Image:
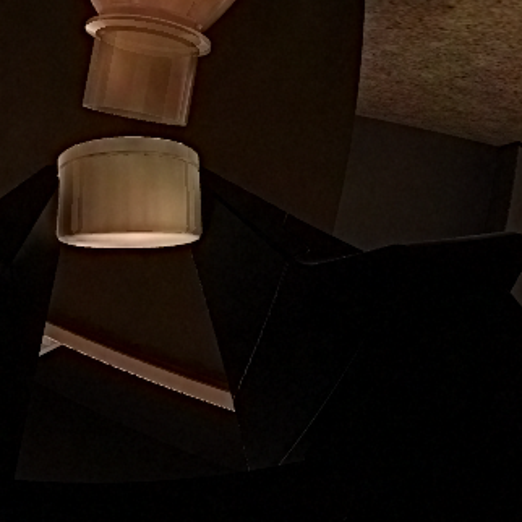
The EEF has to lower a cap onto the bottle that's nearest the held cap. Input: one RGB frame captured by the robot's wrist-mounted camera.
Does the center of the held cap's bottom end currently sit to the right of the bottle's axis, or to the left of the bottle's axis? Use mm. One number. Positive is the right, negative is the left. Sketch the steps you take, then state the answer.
Leading end at (128, 159), bottle at (134, 115)
Gap along the axis ≈ 10.4 mm
Pushed straight on, it lands at (136, 115)
Its miss has a component of 2.1 px to the right
Scale that way ≈ 4.3 px/mm
Offset = 2.1 / 4.3 = 0.5 mm
So: 0.5

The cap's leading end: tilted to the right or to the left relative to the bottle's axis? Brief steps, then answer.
Leading end at (128, 159)
10 mm back along its center line: (128, 202)
If it were straight, that would be at (119, 202)
The difference has a component of 8.8 px to the right
At about 4.35 px/mm, that's 8.8 / 4.35 = 2.0 mm
Its back end leans asin(2.0 / 10) = 12° that way, so its leading end points to the left
So: left

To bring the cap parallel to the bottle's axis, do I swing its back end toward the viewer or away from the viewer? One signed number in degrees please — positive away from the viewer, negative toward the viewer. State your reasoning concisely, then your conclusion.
If it were straight, the cap would be seen about 92° from end-on
It's seen about 73° from end-on
Its back end leans 92 - 73 = 19° toward the viewer, so its leading end points away from the viewer
So: 19
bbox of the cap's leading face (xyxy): [58, 135, 198, 177]
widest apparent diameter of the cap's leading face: 140 px
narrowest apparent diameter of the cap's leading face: 41 px
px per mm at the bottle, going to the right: 4.3
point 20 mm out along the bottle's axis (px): (118, 199)
